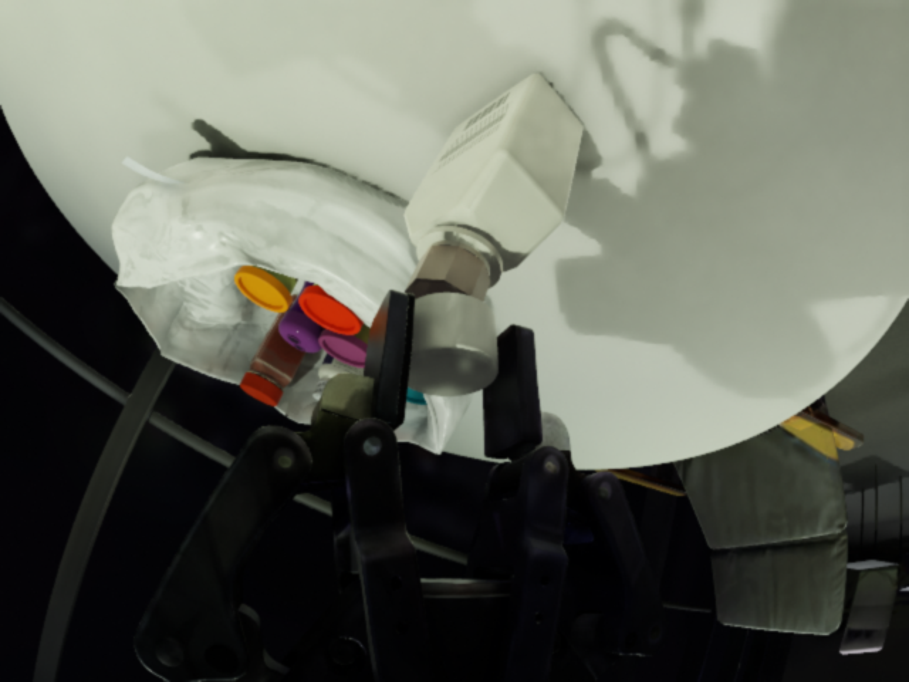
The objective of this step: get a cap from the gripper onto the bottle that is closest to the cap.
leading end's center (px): (447, 324)
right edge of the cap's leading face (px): (493, 331)
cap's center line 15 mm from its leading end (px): (447, 365)
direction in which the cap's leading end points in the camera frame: [-0.01, -0.83, 0.56]
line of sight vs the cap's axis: 54 degrees
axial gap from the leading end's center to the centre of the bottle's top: 6.3 mm

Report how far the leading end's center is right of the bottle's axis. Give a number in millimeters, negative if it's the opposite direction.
4.2

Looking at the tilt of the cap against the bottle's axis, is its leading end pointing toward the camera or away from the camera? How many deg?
away, 9 degrees

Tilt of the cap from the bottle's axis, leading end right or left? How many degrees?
left, 17 degrees
